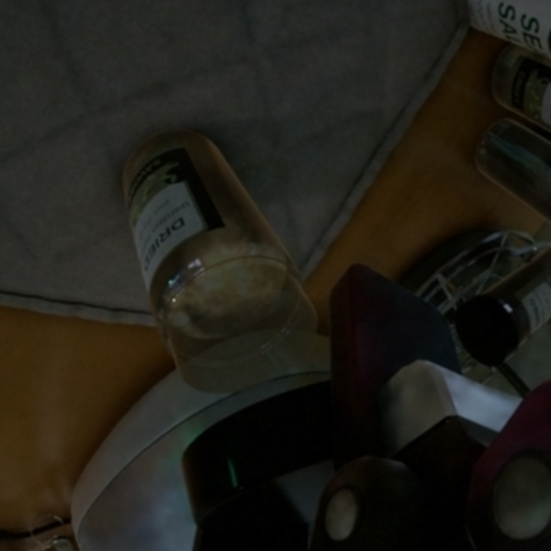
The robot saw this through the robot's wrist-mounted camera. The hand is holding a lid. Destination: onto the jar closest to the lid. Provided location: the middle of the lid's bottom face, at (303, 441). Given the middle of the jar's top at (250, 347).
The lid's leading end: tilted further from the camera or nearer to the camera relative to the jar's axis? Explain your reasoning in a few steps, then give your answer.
If it were straight, the lid would be seen about 68° from end-on
It's seen about 70° from end-on
Its tail end leans 70 - 68 = 2° further from the camera, so its leading end points nearer to the camera
Answer: Nearer
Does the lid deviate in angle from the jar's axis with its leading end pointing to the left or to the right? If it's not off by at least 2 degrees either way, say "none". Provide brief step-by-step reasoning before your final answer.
Leading end at (303, 441)
10 mm back along its center line: (321, 491)
If it were straight, that would be at (329, 487)
The difference has a component of 8.6 px to the left
At about 6.0 px/mm, that's 8.6 / 6.0 = 1.4 mm
Its tail end leans asin(1.4 / 10) = 8° that way, so its leading end points to the right
Answer: Right
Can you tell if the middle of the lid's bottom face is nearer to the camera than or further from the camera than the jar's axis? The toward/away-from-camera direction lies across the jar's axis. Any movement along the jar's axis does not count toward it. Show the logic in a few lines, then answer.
Leading end at (303, 441), jar at (250, 347)
Gap along the axis ≈ 31.2 mm
Pushed straight on, it lands at (240, 321)
Its miss has a component of 28.0 px nearer to the camera
Scale that way ≈ 2.71 px/mm
Offset = 28.0 / 2.71 = 10.3 mm
Answer: Nearer
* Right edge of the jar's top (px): (317, 314)
